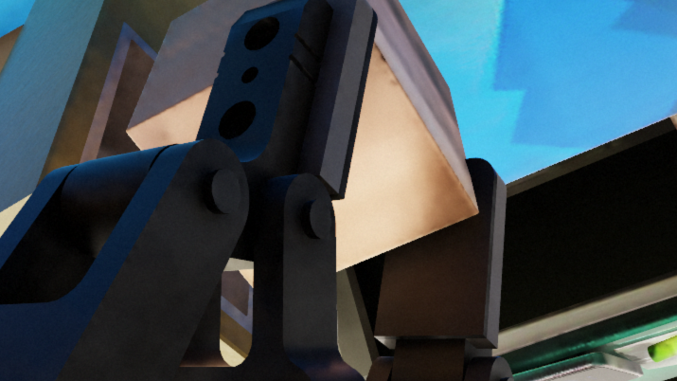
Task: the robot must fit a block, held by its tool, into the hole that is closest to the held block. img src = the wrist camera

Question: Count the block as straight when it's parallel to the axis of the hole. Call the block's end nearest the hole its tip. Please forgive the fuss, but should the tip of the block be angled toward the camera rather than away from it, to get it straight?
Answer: No

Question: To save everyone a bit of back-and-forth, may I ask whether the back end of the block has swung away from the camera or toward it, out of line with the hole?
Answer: Away

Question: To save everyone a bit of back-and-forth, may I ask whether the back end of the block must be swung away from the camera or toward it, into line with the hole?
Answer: Toward

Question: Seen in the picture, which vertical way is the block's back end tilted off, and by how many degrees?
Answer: Down, 2°

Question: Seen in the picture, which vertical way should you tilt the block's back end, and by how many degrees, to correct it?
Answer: Up, 2°

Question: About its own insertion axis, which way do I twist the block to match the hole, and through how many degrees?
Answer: Counterclockwise, through 8 degrees.

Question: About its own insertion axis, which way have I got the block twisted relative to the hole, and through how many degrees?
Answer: Clockwise, through 8 degrees.

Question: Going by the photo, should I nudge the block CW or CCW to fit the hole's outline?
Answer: Nudge it 8° CCW.

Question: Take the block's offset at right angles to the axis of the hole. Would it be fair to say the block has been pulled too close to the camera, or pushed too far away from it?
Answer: pulled

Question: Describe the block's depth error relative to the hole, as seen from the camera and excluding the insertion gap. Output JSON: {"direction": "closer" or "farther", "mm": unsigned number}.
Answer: {"direction": "closer", "mm": 7.1}
